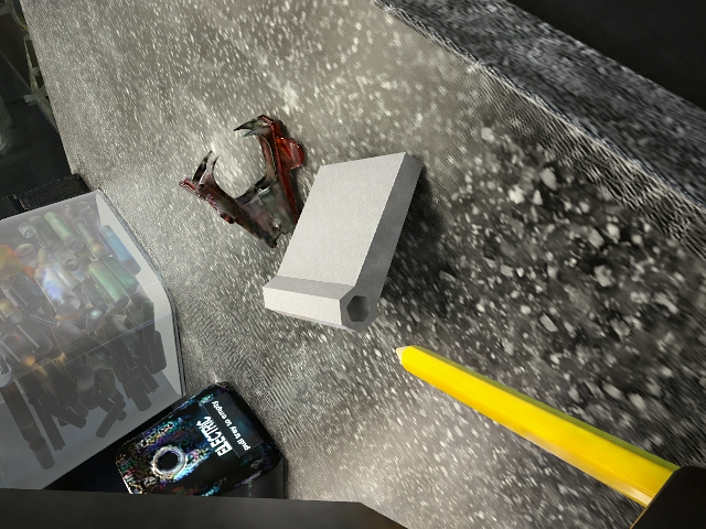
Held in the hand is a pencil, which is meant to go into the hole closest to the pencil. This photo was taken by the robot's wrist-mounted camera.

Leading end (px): (394, 348)
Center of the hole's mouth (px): (358, 308)
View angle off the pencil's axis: 24 degrees
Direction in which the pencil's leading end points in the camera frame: [-0.31, -0.08, 0.95]
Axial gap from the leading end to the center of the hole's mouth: 25.0 mm
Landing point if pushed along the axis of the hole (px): (349, 337)
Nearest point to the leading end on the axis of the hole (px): (404, 317)
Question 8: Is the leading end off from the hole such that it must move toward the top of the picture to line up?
Yes
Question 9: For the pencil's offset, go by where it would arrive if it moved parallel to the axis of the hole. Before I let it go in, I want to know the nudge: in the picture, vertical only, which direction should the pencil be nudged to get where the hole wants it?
Up
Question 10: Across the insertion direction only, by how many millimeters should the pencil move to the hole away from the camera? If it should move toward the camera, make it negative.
+1.0 mm
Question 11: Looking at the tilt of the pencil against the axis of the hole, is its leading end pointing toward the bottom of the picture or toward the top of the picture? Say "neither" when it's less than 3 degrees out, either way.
Up
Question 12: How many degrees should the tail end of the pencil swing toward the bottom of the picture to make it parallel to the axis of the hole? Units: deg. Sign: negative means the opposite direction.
-5
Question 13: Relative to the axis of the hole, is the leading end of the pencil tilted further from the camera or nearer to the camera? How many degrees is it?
11 degrees further
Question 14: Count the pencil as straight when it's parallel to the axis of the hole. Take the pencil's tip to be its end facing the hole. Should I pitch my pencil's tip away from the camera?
No.
